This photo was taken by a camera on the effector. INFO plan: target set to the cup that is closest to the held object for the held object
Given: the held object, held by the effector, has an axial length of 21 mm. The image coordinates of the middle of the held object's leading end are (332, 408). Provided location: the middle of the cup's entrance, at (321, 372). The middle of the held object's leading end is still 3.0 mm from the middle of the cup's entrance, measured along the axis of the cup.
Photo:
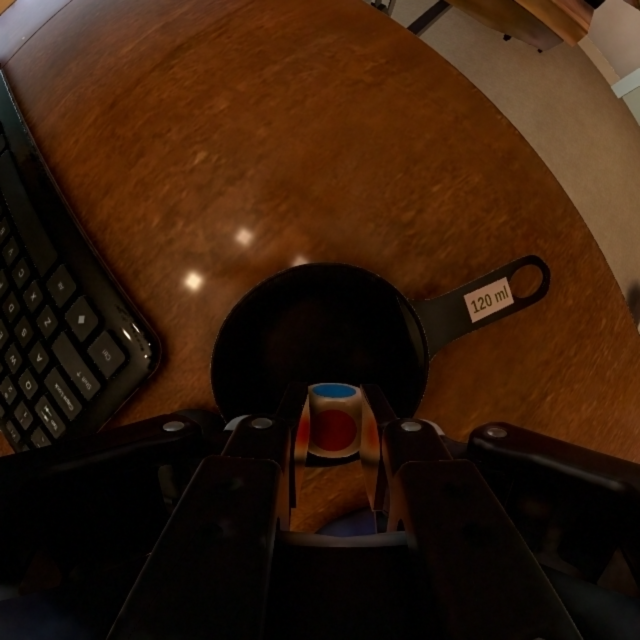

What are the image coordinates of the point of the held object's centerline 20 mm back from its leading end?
(332, 429)

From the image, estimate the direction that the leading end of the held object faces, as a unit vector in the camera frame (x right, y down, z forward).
[0.04, -0.09, 1.00]

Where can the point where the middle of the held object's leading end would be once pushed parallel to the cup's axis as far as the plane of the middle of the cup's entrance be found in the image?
(332, 405)

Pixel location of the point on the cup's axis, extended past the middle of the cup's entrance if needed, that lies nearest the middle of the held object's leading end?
(321, 373)

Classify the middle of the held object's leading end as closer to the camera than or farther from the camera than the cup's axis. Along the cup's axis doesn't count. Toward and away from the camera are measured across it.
Farther

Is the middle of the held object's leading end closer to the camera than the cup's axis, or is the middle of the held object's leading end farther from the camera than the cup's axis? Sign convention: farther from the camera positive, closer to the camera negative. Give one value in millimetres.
14

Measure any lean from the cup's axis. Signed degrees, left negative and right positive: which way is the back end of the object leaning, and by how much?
-5.9°

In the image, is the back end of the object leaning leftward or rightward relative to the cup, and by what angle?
Leftward, 5.9°
